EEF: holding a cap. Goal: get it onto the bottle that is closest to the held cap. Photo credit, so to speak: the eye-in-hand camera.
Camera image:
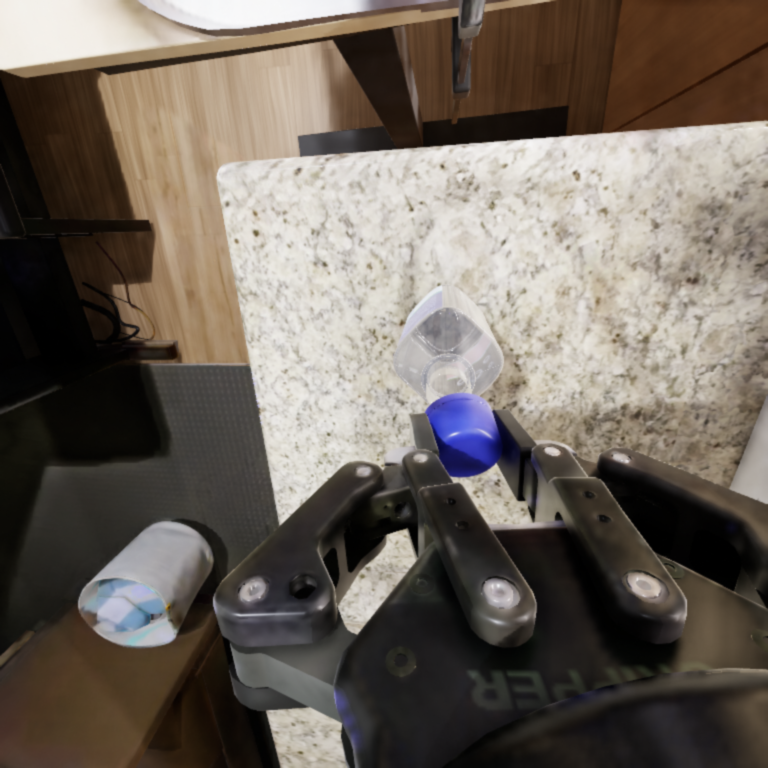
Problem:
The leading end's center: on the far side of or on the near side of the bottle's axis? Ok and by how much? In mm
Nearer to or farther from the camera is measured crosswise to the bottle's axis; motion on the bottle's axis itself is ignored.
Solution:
near side, 6.4 mm
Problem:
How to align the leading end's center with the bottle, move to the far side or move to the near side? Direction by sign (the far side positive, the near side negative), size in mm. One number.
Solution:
6.4
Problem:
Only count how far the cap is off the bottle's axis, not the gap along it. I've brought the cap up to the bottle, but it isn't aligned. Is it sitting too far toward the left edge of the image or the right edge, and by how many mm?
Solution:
The right edge, 3.2 mm
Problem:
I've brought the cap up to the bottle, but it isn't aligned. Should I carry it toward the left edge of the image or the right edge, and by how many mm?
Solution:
The left edge, 3.2 mm
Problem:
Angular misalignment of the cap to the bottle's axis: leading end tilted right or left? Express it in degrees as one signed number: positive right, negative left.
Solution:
-7.0
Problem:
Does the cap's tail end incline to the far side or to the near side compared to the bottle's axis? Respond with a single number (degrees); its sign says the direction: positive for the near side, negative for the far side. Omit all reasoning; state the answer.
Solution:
-18.7
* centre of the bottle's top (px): (448, 393)
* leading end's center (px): (456, 418)
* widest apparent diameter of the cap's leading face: 70 px
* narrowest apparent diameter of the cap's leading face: 48 px
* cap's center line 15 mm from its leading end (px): (463, 444)
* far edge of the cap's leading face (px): (456, 441)
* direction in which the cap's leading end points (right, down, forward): [-0.03, -0.64, 0.77]
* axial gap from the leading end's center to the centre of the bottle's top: 43.6 mm
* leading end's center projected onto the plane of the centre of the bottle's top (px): (453, 382)
